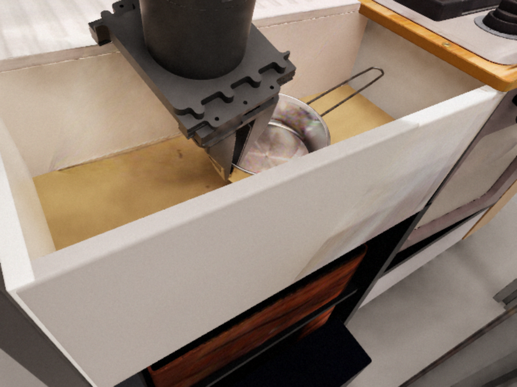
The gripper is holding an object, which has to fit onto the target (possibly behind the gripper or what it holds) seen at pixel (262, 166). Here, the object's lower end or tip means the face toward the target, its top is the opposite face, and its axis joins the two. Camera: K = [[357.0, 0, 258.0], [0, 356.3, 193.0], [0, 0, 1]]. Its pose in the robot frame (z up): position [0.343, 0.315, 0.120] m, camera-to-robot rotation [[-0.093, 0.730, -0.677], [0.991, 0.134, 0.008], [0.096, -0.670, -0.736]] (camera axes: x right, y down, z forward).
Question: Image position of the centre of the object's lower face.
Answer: (265, 155)

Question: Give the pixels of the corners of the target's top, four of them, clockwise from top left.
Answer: (31, 177), (347, 83), (448, 158), (84, 340)

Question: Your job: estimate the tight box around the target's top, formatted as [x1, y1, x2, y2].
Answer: [31, 83, 448, 340]

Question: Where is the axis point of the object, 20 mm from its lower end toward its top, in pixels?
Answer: (268, 139)

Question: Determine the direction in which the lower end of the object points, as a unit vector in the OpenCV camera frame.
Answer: [-0.11, 0.58, 0.80]

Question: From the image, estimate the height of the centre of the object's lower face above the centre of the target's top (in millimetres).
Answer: 12

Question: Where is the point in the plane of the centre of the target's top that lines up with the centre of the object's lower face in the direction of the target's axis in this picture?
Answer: (264, 165)

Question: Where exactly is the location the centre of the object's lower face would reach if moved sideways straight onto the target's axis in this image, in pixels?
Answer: (263, 156)

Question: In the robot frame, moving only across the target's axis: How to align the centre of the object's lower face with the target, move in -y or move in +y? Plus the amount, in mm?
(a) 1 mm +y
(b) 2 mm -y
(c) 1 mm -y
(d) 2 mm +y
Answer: b

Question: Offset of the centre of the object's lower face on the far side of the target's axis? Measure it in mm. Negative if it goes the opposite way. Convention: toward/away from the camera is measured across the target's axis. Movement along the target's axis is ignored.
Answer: 2

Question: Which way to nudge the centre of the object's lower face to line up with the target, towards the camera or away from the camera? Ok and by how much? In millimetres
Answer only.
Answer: 2 mm towards

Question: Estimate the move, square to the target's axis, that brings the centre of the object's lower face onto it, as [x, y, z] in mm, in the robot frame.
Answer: [1.7, -1.6, 0.0]

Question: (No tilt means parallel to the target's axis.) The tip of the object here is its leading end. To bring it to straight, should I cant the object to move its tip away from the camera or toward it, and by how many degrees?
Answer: Tip toward the camera, 6°

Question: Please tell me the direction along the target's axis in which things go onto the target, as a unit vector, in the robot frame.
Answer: [0.00, 0.00, -1.00]
